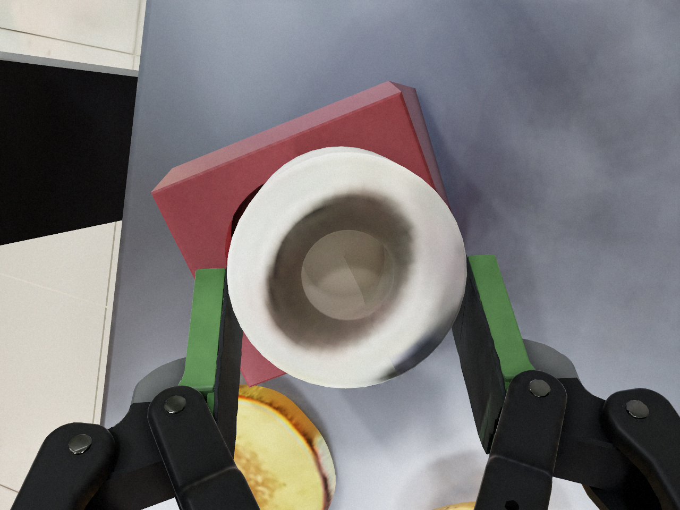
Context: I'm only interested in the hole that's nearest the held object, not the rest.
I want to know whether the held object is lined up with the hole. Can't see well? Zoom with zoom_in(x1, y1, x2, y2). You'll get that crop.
zoom_in(130, 20, 530, 420)
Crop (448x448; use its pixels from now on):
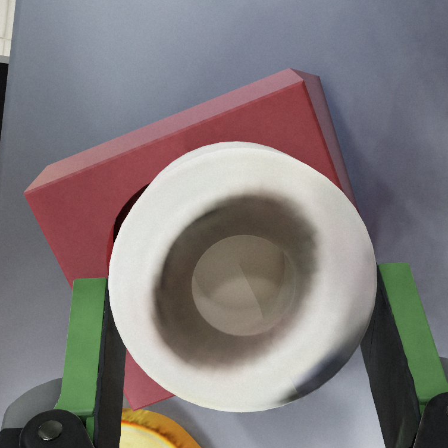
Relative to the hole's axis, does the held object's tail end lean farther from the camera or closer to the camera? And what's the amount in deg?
8 degrees closer
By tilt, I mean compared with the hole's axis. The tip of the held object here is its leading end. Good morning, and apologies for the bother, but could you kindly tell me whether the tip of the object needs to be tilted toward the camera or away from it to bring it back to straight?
Toward
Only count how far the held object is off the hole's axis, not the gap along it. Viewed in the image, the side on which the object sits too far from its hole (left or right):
Right
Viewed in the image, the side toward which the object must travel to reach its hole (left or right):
Left
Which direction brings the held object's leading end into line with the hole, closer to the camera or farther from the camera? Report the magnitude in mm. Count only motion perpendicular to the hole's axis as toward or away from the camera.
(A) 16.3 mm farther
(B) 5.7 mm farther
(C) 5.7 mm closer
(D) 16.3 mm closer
A
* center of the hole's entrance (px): [200, 260]
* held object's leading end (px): [235, 248]
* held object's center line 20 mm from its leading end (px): [238, 262]
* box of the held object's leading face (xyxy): [129, 141, 339, 349]
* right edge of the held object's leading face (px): [340, 241]
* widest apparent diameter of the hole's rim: 187 px
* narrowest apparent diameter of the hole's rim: 175 px
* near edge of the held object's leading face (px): [229, 141]
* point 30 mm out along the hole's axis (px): [200, 294]
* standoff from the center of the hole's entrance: 38.4 mm
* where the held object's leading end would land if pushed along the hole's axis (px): [230, 210]
